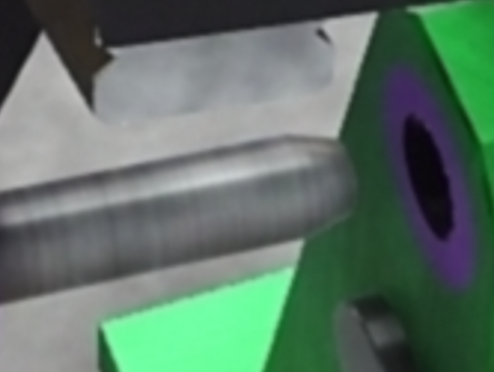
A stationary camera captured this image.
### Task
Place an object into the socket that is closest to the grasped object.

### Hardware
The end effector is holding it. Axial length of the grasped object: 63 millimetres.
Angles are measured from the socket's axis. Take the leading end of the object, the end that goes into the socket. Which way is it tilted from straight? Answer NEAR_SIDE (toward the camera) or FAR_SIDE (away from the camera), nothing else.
FAR_SIDE
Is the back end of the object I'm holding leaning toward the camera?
Yes.
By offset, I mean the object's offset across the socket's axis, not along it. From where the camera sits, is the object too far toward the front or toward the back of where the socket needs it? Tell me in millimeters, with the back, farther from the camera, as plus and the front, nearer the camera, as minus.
-2.0 mm
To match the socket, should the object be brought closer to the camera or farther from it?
Farther
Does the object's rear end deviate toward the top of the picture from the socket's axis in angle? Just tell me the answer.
Yes
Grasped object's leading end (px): (344,175)
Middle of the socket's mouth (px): (429,177)
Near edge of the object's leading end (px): (357,171)
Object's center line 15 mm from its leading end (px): (153,216)
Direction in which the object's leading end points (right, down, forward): [0.89, -0.23, 0.39]
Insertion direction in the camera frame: [0.90, -0.31, 0.32]
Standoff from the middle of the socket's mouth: 6.9 mm
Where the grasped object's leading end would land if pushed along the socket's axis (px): (429,150)
